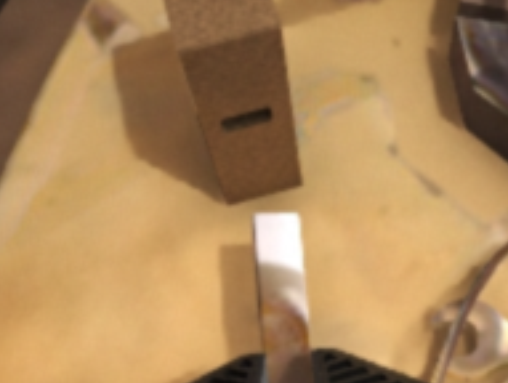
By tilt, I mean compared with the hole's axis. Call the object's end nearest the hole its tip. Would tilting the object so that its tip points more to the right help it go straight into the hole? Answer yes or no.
no

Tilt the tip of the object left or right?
Left

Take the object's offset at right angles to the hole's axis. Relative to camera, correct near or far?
Near

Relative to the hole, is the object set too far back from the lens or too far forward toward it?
Too far back from the lens, 6 mm.

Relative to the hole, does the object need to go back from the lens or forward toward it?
Forward toward the lens, 6 mm.
